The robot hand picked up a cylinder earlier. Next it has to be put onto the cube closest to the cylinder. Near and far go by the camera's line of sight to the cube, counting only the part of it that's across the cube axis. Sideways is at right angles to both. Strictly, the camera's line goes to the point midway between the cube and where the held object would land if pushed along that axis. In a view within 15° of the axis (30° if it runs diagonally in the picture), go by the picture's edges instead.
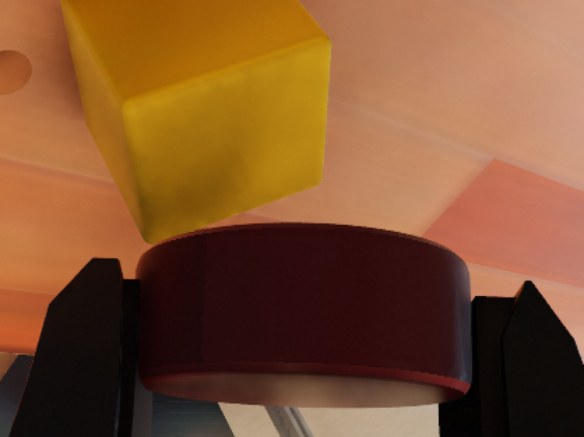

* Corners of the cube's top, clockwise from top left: (123, 105), (334, 38), (323, 186), (147, 250)
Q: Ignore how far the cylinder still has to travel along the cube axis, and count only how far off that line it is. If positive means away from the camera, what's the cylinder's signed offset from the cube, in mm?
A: +2.5 mm
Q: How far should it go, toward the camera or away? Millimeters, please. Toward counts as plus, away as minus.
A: +2.5 mm
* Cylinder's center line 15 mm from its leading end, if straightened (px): (356, 354)
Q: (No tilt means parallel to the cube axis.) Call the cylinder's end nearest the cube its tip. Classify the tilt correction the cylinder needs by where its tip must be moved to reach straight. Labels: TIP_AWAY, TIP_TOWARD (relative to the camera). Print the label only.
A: TIP_AWAY
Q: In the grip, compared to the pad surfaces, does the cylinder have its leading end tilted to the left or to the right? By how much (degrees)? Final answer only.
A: 0°
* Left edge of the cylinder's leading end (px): (146, 267)
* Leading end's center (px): (300, 264)
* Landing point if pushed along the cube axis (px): (236, 163)
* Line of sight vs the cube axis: 50°
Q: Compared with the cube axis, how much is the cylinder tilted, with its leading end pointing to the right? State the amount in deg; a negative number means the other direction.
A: 32
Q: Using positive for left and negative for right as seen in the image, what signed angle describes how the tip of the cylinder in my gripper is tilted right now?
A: -32°
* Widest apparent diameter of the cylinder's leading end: 330 px
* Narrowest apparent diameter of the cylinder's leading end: 79 px
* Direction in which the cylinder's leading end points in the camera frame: [0.04, -0.96, 0.26]
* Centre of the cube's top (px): (235, 150)
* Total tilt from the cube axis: 35°
